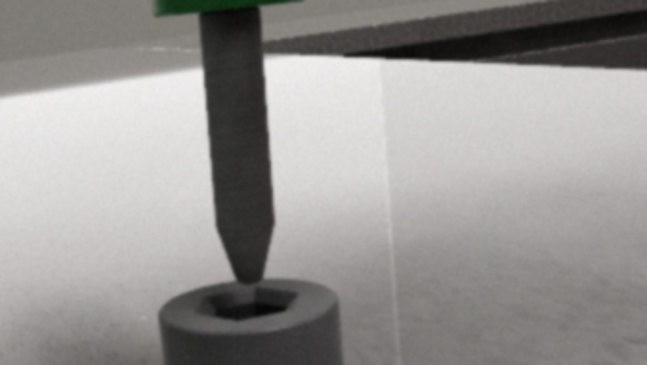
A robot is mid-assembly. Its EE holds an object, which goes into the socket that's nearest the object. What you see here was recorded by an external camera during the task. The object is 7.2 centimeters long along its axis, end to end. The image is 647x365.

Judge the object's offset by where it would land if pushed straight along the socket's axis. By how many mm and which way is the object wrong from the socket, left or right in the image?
1 mm right

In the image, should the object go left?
Yes

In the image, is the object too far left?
No

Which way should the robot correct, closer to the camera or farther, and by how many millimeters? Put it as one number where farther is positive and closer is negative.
+2 mm
